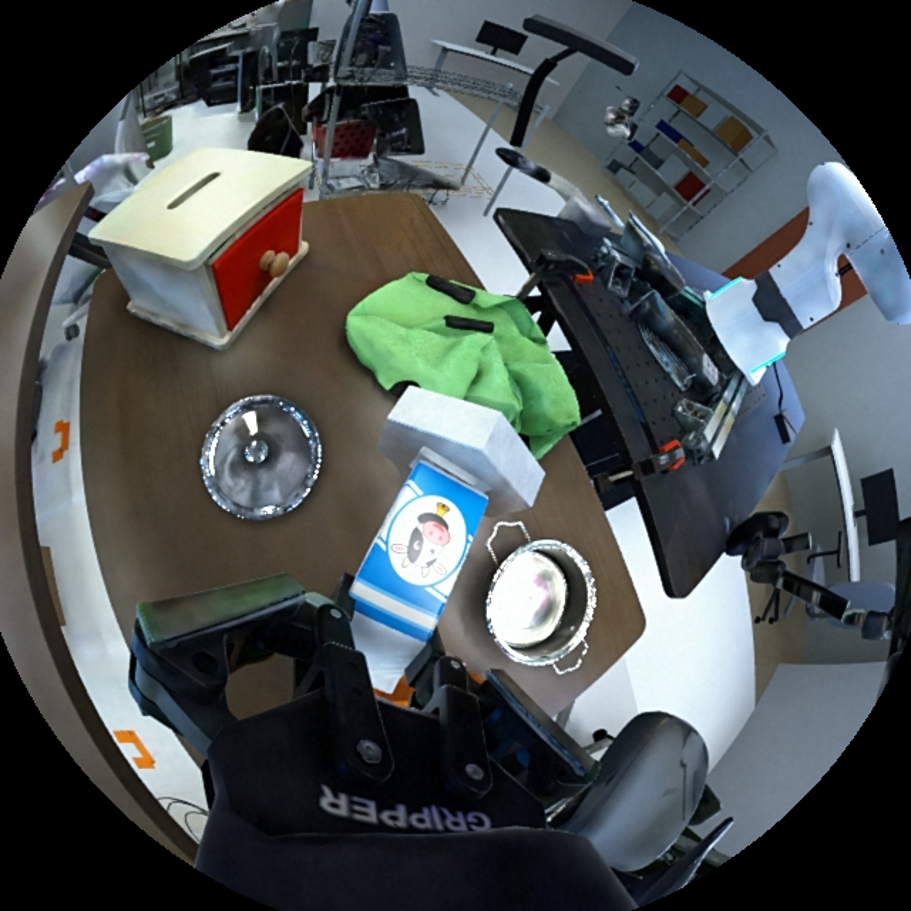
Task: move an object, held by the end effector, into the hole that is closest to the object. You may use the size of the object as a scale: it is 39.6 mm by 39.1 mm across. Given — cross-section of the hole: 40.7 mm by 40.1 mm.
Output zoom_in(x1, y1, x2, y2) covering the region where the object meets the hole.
zoom_in(290, 420, 580, 710)
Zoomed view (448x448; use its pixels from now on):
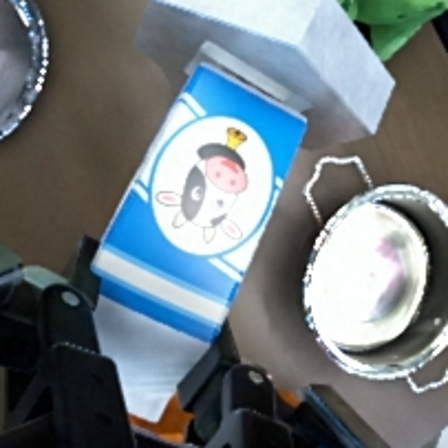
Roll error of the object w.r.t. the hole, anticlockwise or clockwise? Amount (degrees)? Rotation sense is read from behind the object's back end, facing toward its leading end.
3 degrees anticlockwise
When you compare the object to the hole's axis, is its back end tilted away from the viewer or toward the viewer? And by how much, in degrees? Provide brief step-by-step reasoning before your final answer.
If it were straight, the object would be seen about 72° from end-on
It's seen about 65° from end-on
Its back end leans 72 - 65 = 7° toward the viewer, so its leading end points away from the viewer
=> 7 degrees toward
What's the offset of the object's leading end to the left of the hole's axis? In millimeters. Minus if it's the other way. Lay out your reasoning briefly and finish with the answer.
Leading end at [238, 107], hole at [242, 86]
Gap along the axis ≈ 7.4 mm
Pushed straight in, it lands at [248, 89]
Its miss has a component of 6.4 px to the right
Scale that way ≈ 2.88 px/mm
Offset = 6.4 / 2.88 = 2.2 mm
=> -2.2
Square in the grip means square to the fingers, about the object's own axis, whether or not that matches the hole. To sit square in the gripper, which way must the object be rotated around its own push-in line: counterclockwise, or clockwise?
It must be rotated clockwise, by 7 degrees.
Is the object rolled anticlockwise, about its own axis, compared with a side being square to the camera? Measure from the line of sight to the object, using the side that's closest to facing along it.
No
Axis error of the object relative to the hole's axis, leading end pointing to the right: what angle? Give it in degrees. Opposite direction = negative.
-2
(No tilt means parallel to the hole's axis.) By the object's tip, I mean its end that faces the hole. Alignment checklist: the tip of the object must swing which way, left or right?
right
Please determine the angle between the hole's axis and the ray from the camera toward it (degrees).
70
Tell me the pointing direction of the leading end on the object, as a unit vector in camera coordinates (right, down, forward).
[0.38, -0.77, 0.52]
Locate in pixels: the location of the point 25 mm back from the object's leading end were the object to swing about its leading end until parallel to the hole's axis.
[204, 170]
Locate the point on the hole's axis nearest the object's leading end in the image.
[232, 104]
